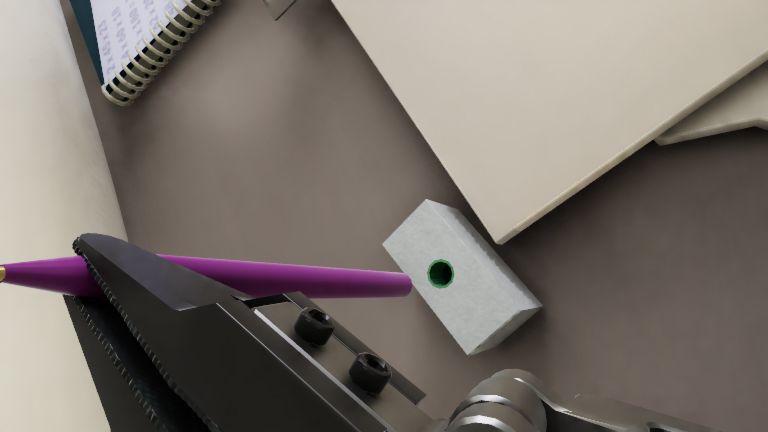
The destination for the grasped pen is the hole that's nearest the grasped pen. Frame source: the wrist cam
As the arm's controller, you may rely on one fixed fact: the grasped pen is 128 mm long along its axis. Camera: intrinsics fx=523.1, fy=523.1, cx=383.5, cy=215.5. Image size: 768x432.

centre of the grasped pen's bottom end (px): (401, 285)
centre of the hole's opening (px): (440, 273)
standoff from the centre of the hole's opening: 30 mm
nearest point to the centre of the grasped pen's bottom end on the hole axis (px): (406, 272)
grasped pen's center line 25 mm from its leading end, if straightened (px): (364, 285)
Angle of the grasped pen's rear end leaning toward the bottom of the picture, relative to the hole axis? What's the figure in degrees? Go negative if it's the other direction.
-1
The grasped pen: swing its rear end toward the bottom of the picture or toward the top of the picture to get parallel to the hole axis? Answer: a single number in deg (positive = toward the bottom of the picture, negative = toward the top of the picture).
1
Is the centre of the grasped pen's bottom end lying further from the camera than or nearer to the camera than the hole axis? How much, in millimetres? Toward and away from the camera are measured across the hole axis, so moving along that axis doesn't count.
2 mm further
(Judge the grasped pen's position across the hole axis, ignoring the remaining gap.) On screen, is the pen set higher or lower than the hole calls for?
lower
